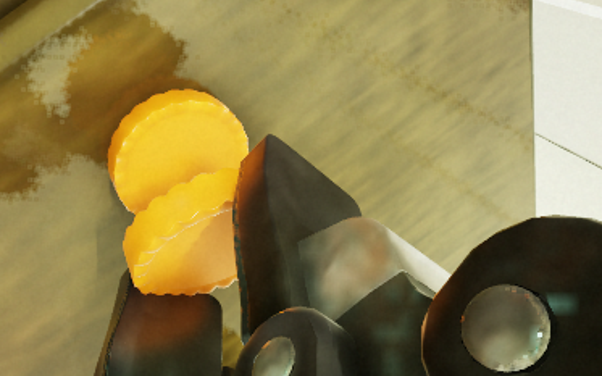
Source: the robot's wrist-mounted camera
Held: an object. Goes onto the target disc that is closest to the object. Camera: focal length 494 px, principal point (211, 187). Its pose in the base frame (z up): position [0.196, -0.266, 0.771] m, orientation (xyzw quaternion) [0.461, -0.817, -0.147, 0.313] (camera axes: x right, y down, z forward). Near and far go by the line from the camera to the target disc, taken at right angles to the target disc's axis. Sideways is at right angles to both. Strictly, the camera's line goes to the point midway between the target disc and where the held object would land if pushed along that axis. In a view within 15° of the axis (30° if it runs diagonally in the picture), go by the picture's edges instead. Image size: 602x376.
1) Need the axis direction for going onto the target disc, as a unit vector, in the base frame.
[0.00, 0.00, -1.00]

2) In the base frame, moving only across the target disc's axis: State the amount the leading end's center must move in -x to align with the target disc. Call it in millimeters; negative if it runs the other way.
4.0

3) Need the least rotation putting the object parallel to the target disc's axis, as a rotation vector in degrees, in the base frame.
[8, 18, 0]

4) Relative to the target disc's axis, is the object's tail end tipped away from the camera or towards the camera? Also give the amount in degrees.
Away, 18 deg

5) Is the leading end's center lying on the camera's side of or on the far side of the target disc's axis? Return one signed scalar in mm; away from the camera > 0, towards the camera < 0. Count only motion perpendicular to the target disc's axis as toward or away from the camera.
-4.1

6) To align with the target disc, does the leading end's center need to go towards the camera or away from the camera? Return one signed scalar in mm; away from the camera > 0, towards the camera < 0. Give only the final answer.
4.1

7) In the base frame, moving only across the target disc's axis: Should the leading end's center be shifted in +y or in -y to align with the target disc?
-y

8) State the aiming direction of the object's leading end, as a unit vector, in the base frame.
[0.30, -0.14, -0.94]

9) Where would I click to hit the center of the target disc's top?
(184, 167)

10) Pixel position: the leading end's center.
(208, 222)

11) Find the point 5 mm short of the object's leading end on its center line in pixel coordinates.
(217, 245)

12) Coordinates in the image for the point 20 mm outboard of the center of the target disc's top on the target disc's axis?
(219, 219)

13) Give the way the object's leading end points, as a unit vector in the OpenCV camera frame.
[-0.35, -0.77, 0.53]

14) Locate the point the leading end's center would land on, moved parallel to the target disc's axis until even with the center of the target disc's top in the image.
(168, 160)

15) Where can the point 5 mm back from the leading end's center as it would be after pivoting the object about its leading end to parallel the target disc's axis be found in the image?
(218, 238)

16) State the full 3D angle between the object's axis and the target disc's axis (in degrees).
20 deg
